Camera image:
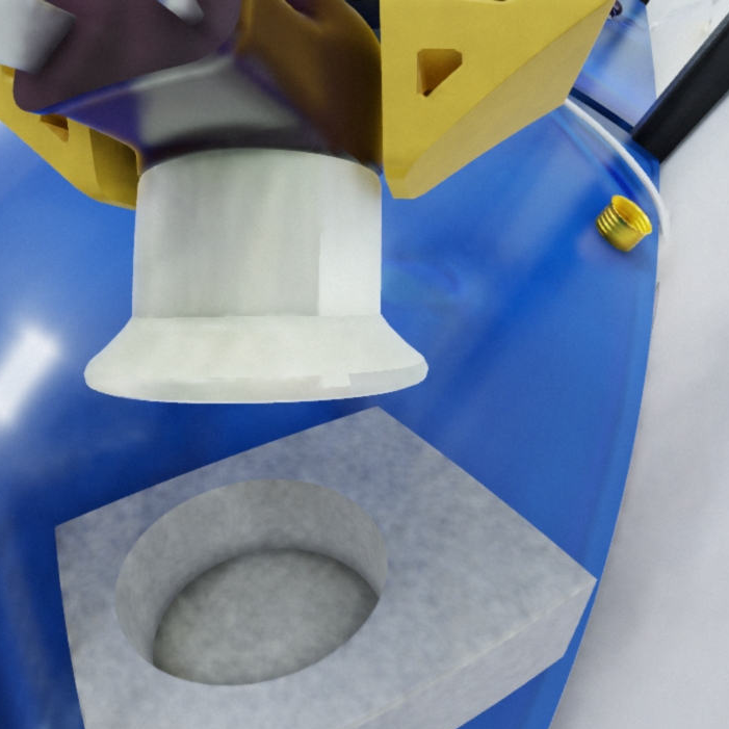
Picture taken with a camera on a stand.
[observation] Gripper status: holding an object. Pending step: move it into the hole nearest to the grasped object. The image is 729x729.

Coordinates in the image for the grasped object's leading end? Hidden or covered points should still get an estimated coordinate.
[255, 367]
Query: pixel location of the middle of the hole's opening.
[245, 563]
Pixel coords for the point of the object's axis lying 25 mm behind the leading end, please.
[259, 196]
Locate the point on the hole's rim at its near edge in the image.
[269, 680]
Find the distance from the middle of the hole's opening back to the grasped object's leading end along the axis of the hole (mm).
33.5
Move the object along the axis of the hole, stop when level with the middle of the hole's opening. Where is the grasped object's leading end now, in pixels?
[286, 536]
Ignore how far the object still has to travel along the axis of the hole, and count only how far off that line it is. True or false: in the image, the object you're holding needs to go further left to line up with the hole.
True
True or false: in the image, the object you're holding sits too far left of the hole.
False
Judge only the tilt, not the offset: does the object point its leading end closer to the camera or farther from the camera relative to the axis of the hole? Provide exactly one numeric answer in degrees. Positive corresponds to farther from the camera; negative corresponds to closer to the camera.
-13
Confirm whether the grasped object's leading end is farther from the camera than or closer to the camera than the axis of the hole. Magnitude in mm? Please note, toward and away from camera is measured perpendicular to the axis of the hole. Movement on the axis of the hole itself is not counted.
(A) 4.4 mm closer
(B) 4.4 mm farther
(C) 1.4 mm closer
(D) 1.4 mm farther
B
